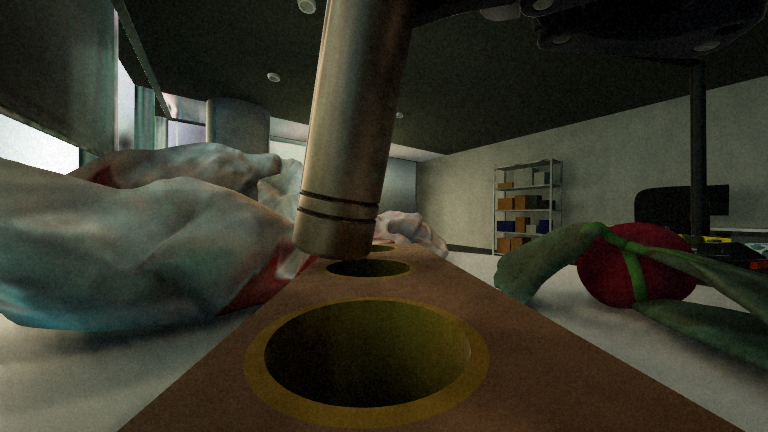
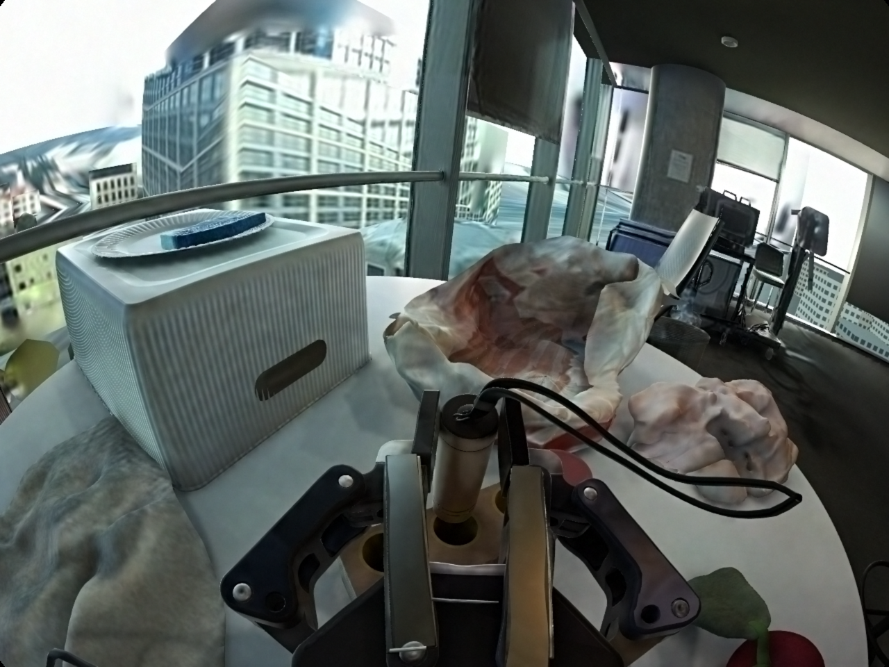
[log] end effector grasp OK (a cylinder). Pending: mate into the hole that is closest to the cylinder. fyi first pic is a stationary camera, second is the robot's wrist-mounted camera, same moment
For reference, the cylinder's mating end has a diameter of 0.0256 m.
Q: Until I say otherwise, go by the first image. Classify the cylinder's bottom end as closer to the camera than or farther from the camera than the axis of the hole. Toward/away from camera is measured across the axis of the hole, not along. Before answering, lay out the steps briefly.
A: The first image: leading end at [332, 247], hole at [368, 266]
The second image: leading end at [453, 504], hole at [455, 527]
Let g be the gap along the axis, d the offset away from the first image's camera, and s the offset to the right in the first image
s ≈ -11.8 mm
In the first image it looks 6.3 mm out along the axis: 0.98 g + 0.21 d + 0.02 s = 6.3
In the second image it looks -4.3 mm across the axis (right is positive): 0.72 d + 0.69 s = -4.3
Solving: g = 5.5 mm, d = 5.3 mm
So: Farther

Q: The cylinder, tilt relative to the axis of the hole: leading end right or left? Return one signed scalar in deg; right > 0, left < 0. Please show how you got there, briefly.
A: Leading end at [332, 247]
50 mm back along its center line: [358, 91]
If it were straight, that would be at [333, 97]
The difference has a component of 25.1 px right
At about 3.17 px/mm, that's 25.1 / 3.17 = 7.9 mm
Its top leans asin(7.9 / 50) = 9° that way, so its leading end points left
So: -9

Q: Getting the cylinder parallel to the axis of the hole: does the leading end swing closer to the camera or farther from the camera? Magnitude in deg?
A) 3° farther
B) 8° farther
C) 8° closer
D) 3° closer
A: C
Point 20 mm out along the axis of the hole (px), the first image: [369, 203]
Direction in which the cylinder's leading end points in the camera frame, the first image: [-0.19, 0.97, 0.12]
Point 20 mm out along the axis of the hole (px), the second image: [460, 507]
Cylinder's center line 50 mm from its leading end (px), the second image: [461, 462]
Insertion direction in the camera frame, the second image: [-0.10, 0.89, 0.45]
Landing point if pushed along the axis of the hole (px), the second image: [452, 510]
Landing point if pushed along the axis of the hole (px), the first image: [332, 263]

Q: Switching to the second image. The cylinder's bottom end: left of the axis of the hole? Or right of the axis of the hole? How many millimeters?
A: Left, 4.1 mm

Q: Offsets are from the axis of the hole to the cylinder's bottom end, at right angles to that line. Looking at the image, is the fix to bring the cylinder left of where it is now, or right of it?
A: The fix is to bring it right.

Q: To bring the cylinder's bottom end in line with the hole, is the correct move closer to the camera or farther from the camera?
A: Closer

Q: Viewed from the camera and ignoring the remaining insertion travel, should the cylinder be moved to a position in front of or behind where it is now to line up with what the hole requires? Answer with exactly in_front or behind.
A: in_front
